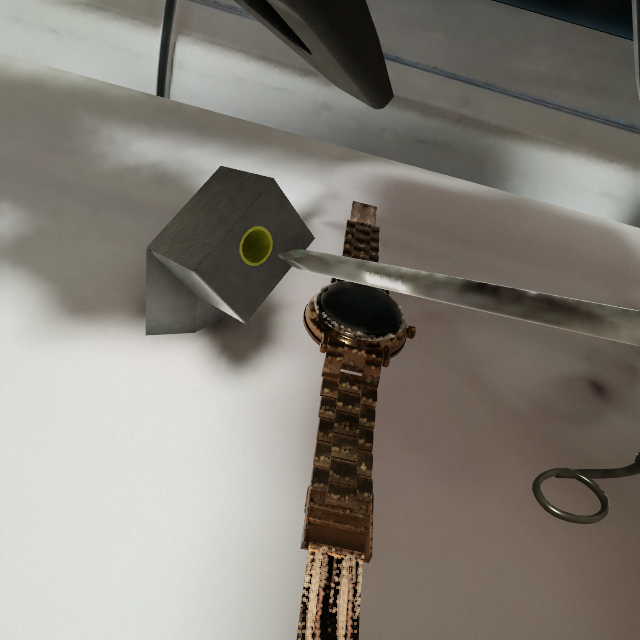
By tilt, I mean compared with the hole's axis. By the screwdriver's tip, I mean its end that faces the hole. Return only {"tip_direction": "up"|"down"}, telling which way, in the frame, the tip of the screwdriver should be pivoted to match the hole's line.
{"tip_direction": "up"}
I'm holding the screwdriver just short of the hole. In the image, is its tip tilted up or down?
Down
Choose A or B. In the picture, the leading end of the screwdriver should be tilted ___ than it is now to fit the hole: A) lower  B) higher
B
